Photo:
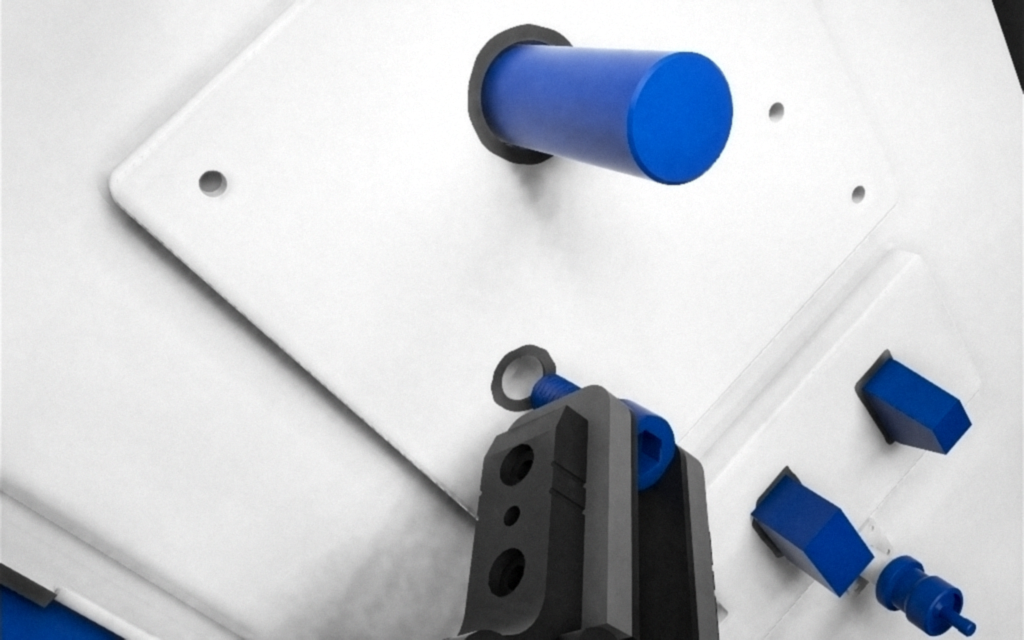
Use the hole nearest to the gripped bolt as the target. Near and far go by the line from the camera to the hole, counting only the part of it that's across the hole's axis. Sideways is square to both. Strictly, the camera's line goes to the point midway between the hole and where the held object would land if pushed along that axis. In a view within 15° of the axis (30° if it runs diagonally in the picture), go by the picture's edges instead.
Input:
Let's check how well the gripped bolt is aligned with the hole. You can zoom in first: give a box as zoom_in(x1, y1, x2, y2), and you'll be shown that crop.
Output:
zoom_in(470, 320, 630, 480)
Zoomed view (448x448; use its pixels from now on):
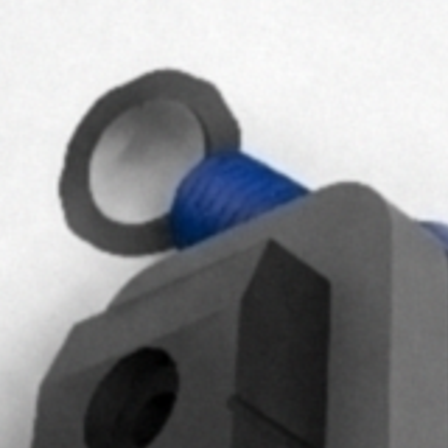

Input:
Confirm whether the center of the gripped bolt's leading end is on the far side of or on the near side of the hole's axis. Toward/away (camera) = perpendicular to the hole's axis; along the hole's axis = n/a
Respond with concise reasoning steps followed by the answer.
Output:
Leading end at (221, 210), hole at (151, 164)
Gap along the axis ≈ 1.1 mm
Pushed straight in, it lands at (213, 204)
Its miss has a component of 74.0 px to the far side
Scale that way ≈ 12.56 px/mm
Offset = 74.0 / 12.56 = 5.9 mm
=> Far side
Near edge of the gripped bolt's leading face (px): (180, 179)
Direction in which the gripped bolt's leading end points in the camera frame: [-0.47, -0.24, 0.85]
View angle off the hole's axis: 35°
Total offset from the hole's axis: 5.9 mm
